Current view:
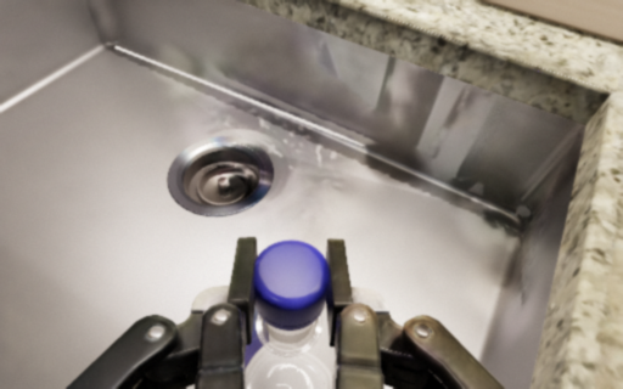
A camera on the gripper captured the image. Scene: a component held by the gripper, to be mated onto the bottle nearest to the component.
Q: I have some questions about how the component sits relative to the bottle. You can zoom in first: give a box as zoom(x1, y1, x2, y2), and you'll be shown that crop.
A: zoom(240, 220, 370, 350)
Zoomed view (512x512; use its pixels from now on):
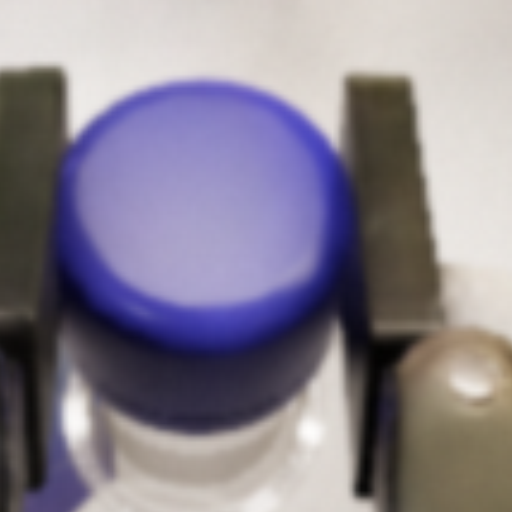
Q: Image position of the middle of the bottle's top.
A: (197, 334)
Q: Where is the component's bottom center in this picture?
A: (198, 299)
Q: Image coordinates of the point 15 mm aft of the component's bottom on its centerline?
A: (201, 230)
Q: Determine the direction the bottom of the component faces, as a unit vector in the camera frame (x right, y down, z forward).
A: [-0.06, 0.65, 0.76]
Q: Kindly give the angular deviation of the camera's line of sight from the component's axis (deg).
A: 26.4
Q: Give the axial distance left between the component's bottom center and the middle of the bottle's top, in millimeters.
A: 2.3
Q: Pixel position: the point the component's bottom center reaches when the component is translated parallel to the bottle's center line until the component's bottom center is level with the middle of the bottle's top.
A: (198, 308)
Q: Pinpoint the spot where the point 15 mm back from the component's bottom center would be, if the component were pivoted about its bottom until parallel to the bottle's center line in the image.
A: (200, 238)
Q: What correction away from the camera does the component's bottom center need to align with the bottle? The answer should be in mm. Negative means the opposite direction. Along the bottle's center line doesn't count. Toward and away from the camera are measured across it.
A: -3.0
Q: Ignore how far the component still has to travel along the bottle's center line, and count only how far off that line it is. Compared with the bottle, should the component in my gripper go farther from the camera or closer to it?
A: It should go closer to the camera.
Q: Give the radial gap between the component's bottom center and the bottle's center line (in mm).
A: 3.0
